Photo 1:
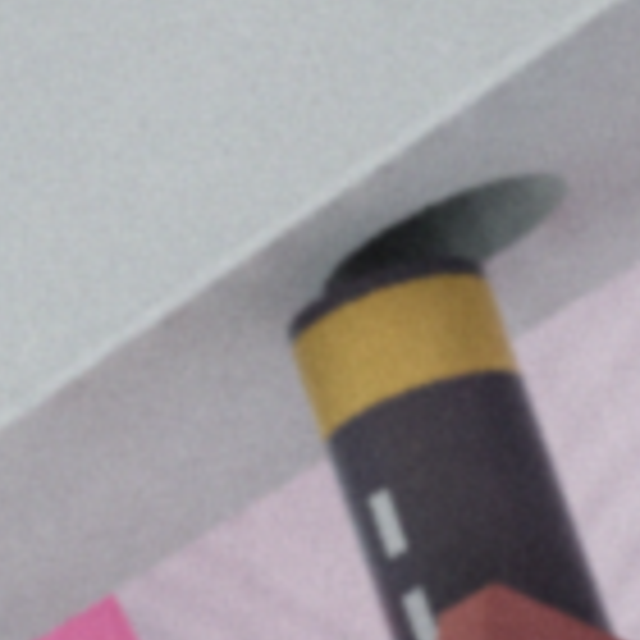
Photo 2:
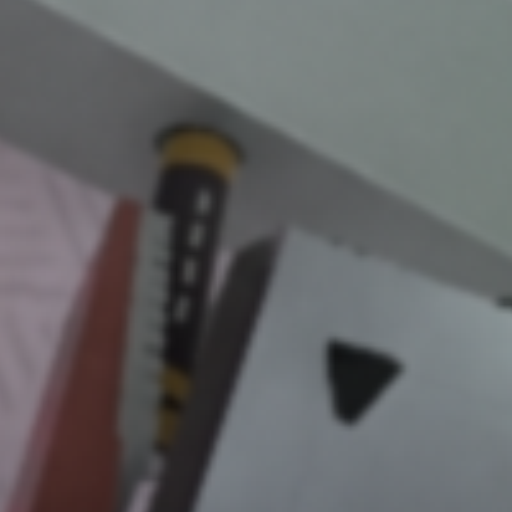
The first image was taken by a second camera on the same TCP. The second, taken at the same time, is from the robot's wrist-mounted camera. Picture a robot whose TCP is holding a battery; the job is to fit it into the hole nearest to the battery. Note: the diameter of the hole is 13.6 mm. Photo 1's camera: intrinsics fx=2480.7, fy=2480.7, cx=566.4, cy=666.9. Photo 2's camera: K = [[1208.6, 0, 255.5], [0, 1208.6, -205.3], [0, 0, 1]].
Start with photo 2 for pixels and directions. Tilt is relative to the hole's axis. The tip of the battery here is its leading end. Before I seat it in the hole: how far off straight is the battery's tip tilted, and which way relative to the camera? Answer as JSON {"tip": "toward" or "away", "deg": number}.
{"tip": "away", "deg": 7}

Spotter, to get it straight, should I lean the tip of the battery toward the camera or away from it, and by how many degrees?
Toward the camera, 7°

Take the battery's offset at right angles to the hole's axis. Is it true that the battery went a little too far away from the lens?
No
